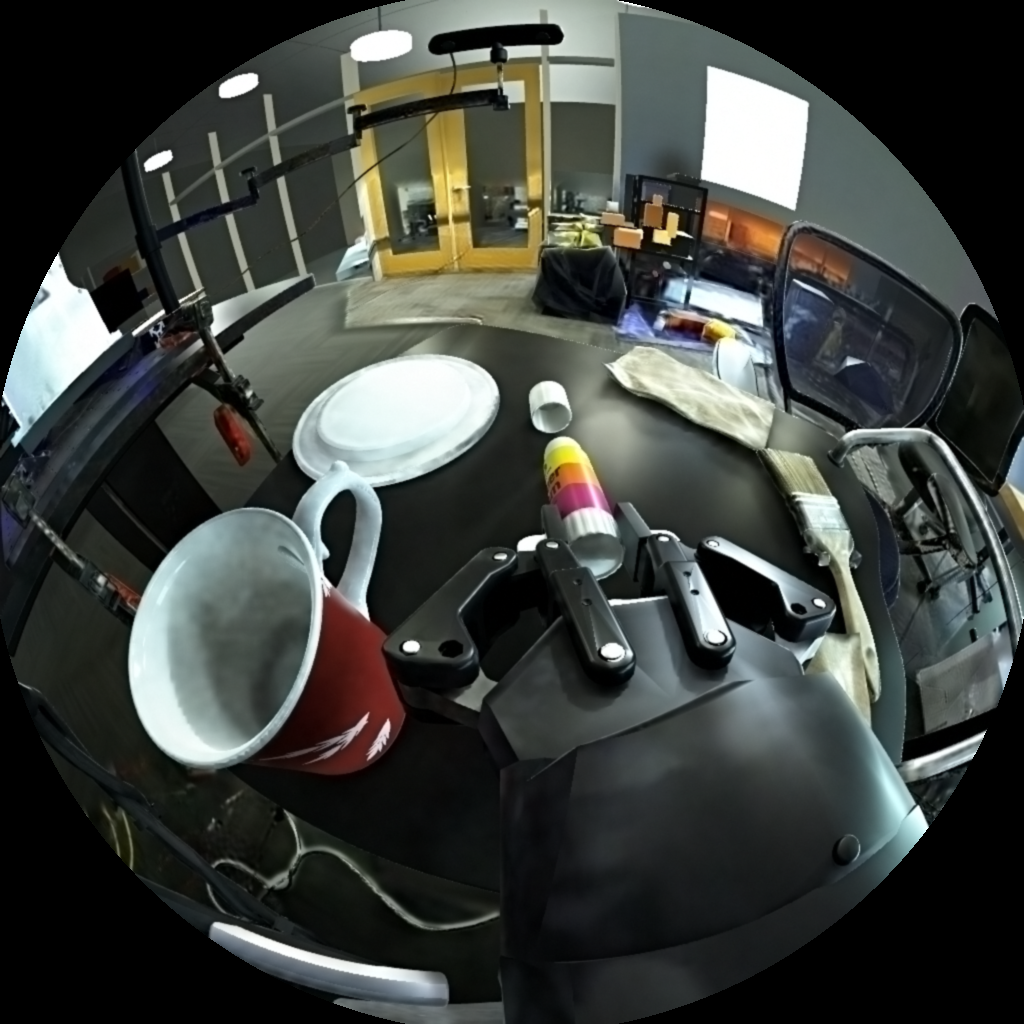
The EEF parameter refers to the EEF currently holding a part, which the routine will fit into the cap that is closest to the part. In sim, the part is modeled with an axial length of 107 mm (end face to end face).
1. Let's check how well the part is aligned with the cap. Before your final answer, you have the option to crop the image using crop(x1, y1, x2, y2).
crop(440, 380, 690, 630)
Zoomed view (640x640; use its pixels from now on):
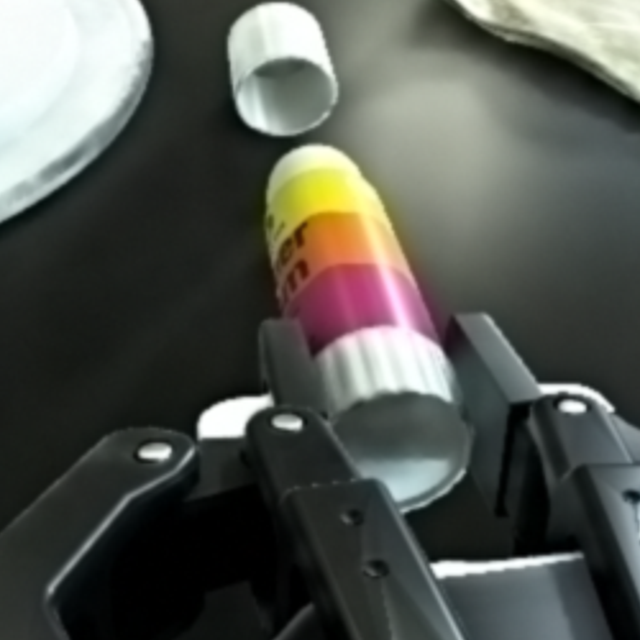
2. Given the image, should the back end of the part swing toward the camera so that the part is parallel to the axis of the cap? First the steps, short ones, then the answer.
Leading end at (312, 185)
50 mm back along its center line: (343, 282)
If it were straight, that would be at (341, 331)
The difference has a component of 39.9 px toward the camera
At about 2.78 px/mm, that's 39.9 / 2.78 = 14.4 mm
Its back end leans asin(14.4 / 50) = 17° that way, so its leading end points away from the camera
Answer: No
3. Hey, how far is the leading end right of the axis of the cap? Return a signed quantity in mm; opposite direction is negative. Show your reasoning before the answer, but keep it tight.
Leading end at (312, 185), cap at (286, 96)
Gap along the axis ≈ 36.3 mm
Pushed straight in, it lands at (295, 103)
Its miss has a component of 7.8 px right
Scale that way ≈ 3.39 px/mm
Offset = 7.8 / 3.39 = 2.3 mm
Answer: 2.3
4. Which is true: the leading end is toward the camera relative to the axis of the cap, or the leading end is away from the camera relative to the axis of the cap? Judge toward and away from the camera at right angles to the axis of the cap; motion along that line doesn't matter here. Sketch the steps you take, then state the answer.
Leading end at (312, 185), cap at (286, 96)
Gap along the axis ≈ 36.3 mm
Pushed straight in, it lands at (295, 103)
Its miss has a component of 8.8 px away from the camera
Scale that way ≈ 2.66 px/mm
Offset = 8.8 / 2.66 = 3.3 mm
Answer: Away
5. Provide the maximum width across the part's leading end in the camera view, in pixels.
89 px
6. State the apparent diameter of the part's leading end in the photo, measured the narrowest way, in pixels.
79 px
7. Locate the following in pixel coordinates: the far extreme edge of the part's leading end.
(320, 223)
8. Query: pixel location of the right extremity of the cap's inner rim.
(333, 87)
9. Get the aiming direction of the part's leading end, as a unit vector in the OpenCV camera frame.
[-0.02, -0.57, 0.82]
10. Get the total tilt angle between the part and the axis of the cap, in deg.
17°
